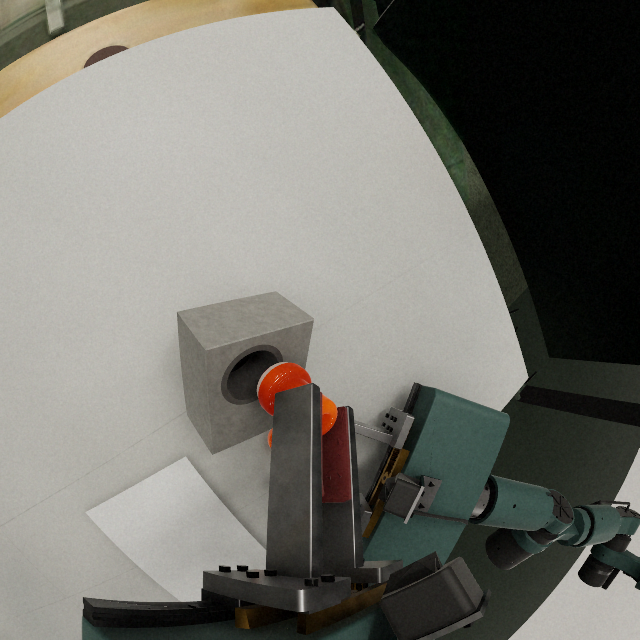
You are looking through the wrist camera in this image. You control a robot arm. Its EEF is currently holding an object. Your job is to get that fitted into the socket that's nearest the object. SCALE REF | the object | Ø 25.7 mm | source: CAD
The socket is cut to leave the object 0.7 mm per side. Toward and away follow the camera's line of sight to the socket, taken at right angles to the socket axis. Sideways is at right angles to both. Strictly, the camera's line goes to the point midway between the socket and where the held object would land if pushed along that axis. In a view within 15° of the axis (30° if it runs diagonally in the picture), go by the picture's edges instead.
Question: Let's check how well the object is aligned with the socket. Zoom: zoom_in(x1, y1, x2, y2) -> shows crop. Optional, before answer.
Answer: zoom_in(200, 340, 360, 500)
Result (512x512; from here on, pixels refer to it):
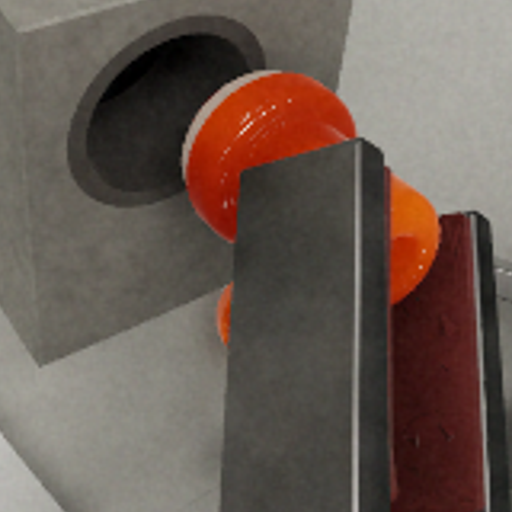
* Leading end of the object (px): (244, 136)
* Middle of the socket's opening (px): (170, 115)
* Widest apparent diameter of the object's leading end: 148 px
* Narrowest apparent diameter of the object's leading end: 108 px
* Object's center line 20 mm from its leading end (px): (323, 204)
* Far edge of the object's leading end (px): (280, 174)
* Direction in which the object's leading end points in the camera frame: [-0.62, -0.31, 0.72]
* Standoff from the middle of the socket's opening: 4 mm
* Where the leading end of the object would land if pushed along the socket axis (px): (230, 122)
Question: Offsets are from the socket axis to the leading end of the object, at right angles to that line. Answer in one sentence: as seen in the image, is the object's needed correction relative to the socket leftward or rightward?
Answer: Its needed correction is leftward.
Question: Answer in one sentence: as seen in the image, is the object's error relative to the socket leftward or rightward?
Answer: Its error is rightward.
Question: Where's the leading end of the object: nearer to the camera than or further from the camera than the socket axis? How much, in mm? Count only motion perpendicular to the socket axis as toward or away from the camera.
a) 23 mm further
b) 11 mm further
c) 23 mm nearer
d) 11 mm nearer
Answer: b
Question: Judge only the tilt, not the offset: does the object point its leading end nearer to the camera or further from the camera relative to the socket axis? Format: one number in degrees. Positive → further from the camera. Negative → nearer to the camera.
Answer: +11
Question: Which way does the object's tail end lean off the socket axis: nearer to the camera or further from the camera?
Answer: Nearer
